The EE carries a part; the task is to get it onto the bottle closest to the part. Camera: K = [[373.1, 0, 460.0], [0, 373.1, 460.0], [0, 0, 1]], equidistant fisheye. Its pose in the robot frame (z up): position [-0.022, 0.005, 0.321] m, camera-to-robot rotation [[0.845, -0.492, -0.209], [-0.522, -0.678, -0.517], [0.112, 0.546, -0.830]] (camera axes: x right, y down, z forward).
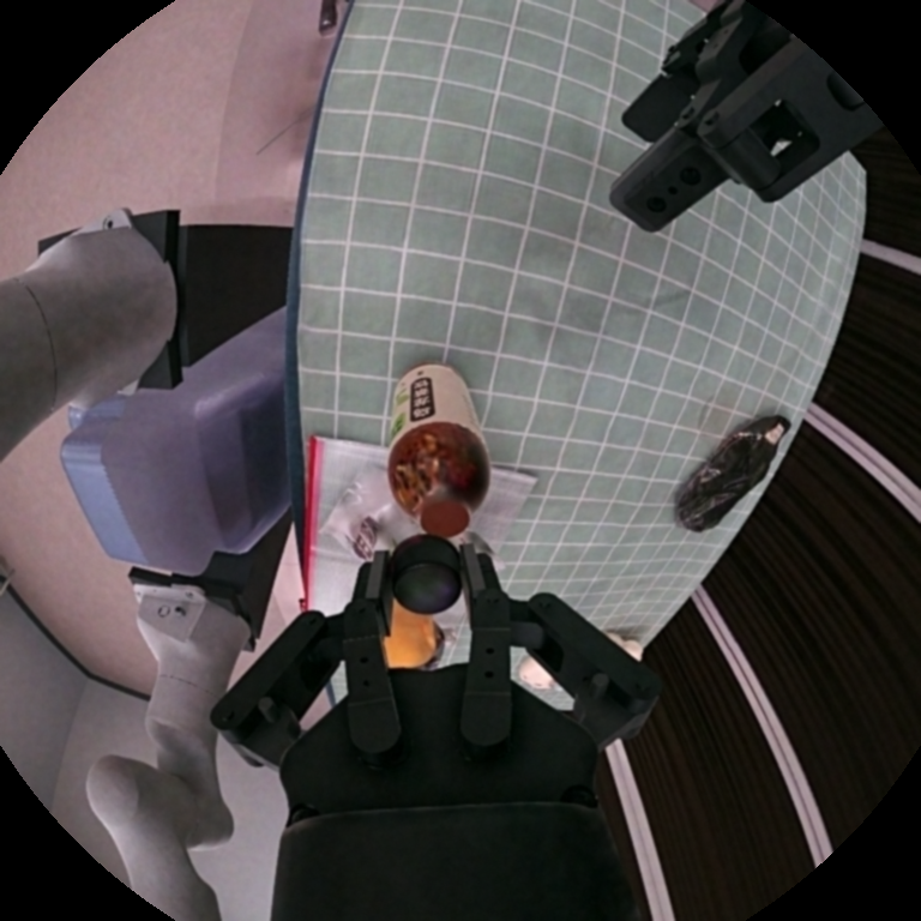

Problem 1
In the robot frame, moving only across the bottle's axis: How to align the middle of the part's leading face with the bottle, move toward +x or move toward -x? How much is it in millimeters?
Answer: 11 mm +x
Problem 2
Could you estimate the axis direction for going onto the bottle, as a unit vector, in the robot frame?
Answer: [0.00, 0.00, -1.00]
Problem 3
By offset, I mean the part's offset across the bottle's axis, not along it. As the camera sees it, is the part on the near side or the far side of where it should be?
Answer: the far side
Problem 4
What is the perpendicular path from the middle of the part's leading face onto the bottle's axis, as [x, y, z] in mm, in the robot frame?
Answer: [10.7, -4.5, 0.0]
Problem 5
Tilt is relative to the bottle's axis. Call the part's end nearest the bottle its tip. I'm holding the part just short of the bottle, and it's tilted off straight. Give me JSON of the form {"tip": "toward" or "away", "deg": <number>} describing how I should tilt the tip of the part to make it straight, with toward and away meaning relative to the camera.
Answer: {"tip": "toward", "deg": 14}
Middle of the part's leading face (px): (425, 563)
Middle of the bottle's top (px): (445, 520)
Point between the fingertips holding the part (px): (426, 570)
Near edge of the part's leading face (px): (422, 533)
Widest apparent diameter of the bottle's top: 50 px
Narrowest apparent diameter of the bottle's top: 37 px
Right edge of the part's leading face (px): (460, 560)
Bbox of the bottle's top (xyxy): [420, 501, 470, 538]
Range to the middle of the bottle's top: 19.7 cm
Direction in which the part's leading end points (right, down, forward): [-0.12, -0.33, 0.93]
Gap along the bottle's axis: 27 mm
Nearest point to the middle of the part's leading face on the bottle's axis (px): (449, 559)
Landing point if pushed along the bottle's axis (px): (423, 524)
